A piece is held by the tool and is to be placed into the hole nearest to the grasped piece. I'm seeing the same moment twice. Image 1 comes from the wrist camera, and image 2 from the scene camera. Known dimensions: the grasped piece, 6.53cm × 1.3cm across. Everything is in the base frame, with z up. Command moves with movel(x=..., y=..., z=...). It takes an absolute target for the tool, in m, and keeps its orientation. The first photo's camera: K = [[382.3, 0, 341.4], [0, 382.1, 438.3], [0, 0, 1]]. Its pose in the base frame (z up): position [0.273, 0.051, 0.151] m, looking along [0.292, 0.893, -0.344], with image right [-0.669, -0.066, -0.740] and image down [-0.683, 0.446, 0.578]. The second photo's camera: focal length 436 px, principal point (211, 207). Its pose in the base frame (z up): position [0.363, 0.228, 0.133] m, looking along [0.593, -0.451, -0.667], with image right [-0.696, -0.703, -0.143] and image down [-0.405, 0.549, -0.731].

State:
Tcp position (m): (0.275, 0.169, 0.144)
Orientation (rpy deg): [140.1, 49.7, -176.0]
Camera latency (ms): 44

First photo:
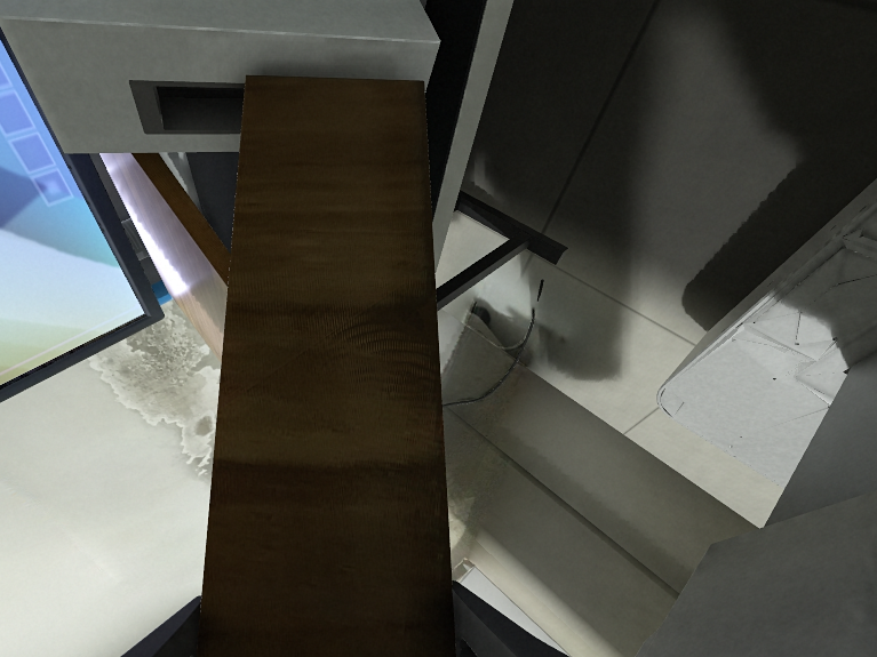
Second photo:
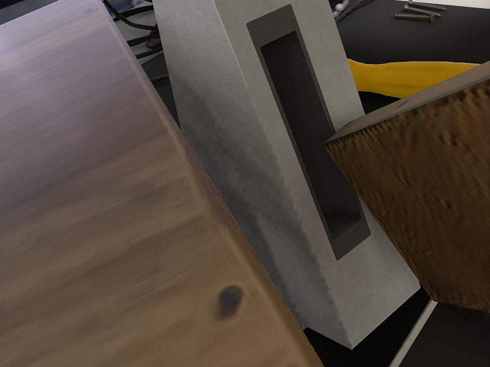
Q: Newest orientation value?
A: [140.1, 49.7, -176.0]
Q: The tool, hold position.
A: movel(x=0.275, y=0.169, z=0.144)
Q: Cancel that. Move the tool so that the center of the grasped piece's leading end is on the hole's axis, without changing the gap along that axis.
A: movel(x=0.291, y=0.178, z=0.172)
